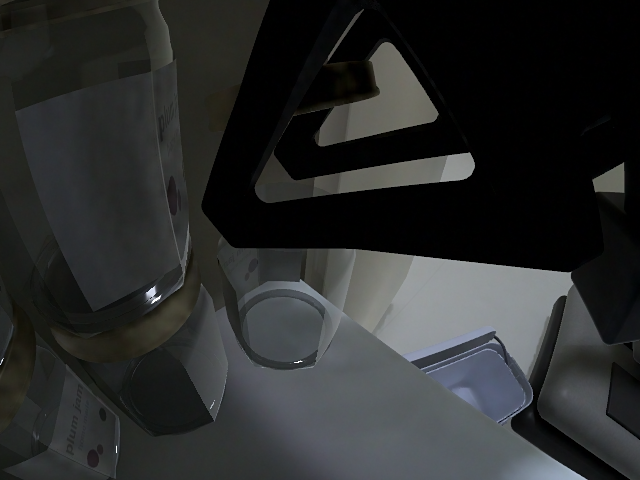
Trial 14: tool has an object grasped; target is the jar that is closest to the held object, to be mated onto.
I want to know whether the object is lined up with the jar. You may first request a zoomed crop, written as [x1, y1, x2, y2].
[190, 30, 490, 330]
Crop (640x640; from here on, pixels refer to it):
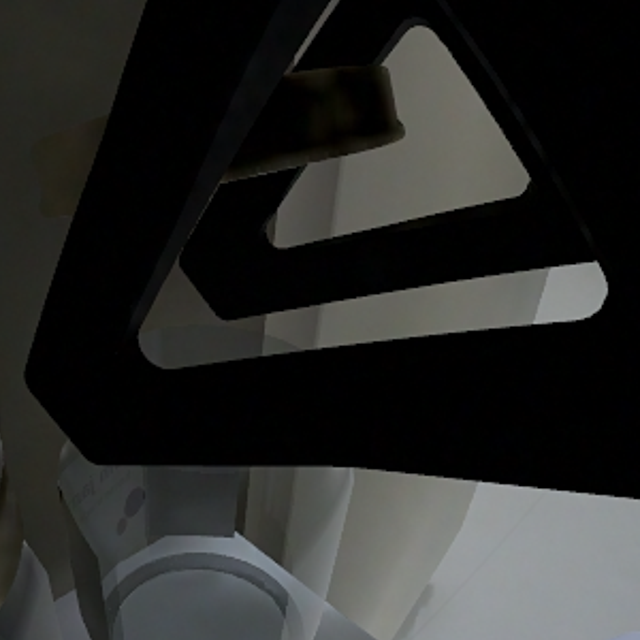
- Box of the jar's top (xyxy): [76, 324, 342, 472]
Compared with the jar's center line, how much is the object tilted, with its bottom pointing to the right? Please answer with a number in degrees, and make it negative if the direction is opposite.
+16
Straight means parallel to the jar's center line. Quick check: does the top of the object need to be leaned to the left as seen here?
No.
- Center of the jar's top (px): [210, 386]
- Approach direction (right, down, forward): [-0.10, 0.79, 0.61]
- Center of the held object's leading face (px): [221, 167]
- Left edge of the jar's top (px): [77, 380]
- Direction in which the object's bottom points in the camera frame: [0.19, 0.86, 0.48]
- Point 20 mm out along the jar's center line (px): [217, 265]
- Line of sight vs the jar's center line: 57°
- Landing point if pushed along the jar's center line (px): [207, 385]
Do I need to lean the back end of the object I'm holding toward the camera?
Yes.
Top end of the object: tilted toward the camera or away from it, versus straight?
Away
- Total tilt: 19°
